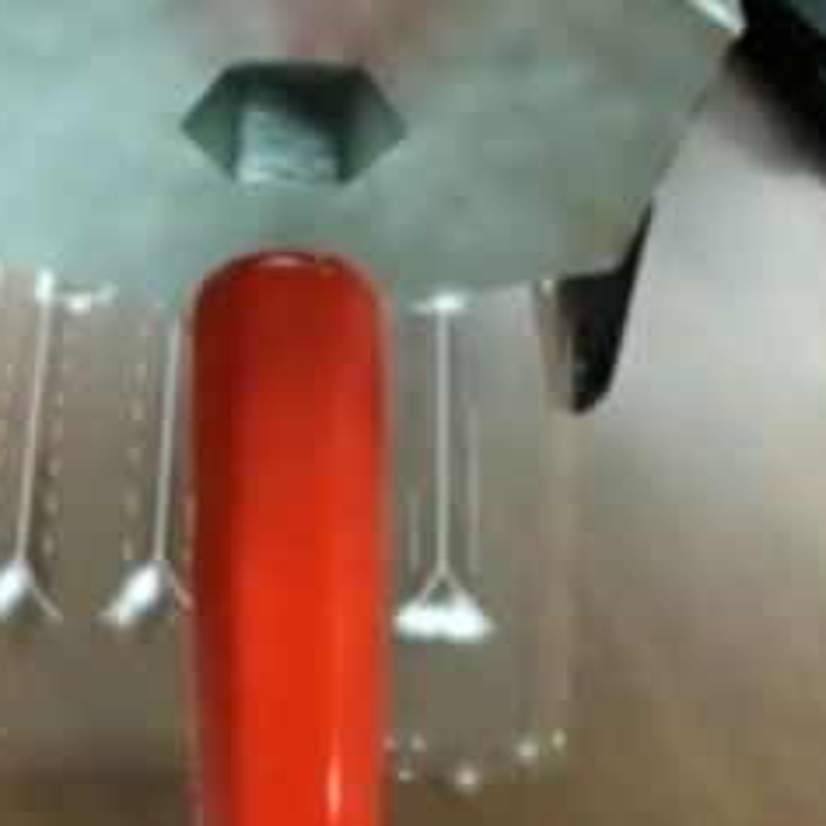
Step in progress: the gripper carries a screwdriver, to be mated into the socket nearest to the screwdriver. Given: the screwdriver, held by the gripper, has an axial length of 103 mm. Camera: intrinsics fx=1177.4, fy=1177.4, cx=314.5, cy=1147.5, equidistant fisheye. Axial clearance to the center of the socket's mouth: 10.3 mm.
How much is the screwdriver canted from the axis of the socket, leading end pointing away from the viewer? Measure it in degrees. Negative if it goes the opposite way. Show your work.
If it were straight, the screwdriver would be seen about 54° from end-on
It's seen about 67° from end-on
Its back end leans 67 - 54 = 13° away from the viewer, so its leading end points toward the viewer
=> -13

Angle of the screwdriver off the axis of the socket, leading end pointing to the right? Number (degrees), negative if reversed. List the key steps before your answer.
Leading end at (288, 265)
30 mm back along its center line: (286, 715)
If it were straight, that would be at (279, 700)
The difference has a component of 8.1 px to the right
At about 17.05 px/mm, that's 8.1 / 17.05 = 0.5 mm
Its back end leans asin(0.5 / 30) = 1° that way, so its leading end points to the left
=> -1

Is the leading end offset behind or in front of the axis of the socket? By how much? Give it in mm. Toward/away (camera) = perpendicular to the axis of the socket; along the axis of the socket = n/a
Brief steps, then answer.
Leading end at (288, 265), socket at (293, 126)
Gap along the axis ≈ 10.3 mm
Pushed straight in, it lands at (291, 151)
Its miss has a component of 25.6 px away from the viewer
Scale that way ≈ 9.16 px/mm
Offset = 25.6 / 9.16 = 2.8 mm
=> behind, 2.8 mm

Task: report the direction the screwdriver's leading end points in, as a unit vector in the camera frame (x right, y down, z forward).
[0.00, -0.94, -0.34]
